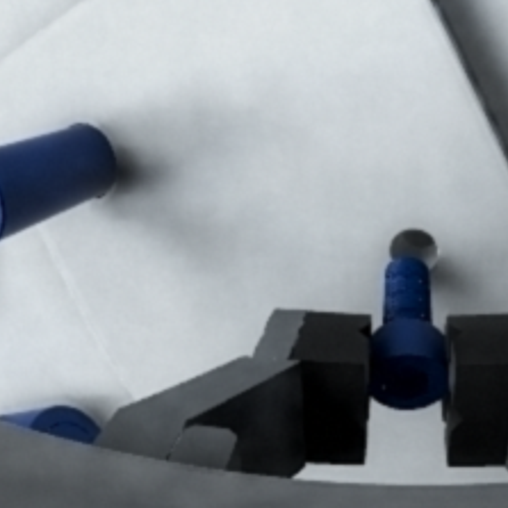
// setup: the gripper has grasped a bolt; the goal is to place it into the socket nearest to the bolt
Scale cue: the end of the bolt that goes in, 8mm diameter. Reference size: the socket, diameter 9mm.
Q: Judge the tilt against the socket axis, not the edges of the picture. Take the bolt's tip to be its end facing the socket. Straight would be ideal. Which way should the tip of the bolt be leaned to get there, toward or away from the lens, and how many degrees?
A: Away from the lens, 10°
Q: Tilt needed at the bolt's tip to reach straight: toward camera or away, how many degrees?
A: Away, 10°
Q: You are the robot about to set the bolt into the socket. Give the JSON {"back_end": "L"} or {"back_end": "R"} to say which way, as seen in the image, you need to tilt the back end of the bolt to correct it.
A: {"back_end": "L"}
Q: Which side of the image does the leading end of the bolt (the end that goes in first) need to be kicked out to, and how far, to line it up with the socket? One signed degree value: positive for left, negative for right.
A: -10°
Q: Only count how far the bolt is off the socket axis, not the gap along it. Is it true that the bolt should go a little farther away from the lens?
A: No
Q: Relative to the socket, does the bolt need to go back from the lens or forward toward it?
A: Forward toward the lens, 2.5 mm.
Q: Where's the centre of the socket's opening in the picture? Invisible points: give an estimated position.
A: (414, 251)
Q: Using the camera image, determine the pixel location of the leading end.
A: (407, 272)
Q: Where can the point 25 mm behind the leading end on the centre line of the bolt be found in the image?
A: (407, 368)
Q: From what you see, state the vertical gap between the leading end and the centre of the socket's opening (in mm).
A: 4.6 mm
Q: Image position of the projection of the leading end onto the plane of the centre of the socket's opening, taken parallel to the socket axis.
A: (410, 263)
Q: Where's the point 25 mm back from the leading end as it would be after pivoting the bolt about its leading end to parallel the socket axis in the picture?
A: (386, 339)
